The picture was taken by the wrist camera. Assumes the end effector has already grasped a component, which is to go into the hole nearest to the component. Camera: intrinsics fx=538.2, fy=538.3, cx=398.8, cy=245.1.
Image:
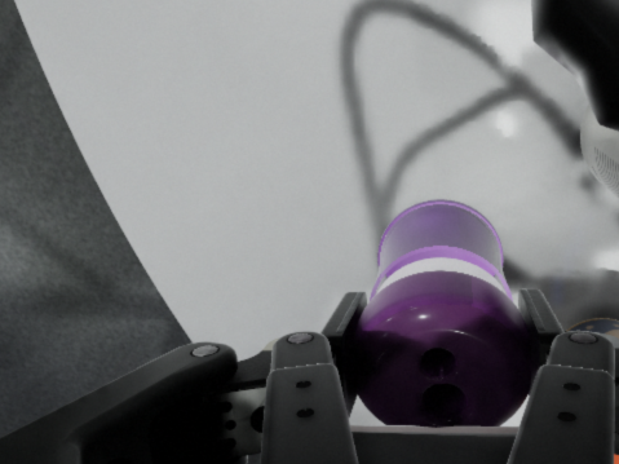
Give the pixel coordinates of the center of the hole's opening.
(440, 312)

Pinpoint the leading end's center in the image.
(441, 318)

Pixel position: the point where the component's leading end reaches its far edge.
(441, 373)

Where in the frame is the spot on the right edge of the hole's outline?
(509, 312)

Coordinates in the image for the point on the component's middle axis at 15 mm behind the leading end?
(440, 352)

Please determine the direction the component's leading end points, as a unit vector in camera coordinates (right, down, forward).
[0.07, -0.46, 0.89]

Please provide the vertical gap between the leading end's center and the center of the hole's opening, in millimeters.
8

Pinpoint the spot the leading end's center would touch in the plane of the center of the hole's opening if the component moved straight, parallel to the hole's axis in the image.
(440, 305)

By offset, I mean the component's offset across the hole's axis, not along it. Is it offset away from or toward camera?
Toward

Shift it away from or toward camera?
Away

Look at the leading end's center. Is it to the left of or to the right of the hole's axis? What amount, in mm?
0 mm

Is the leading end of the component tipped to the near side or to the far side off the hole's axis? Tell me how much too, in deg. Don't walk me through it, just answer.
6° to the near side
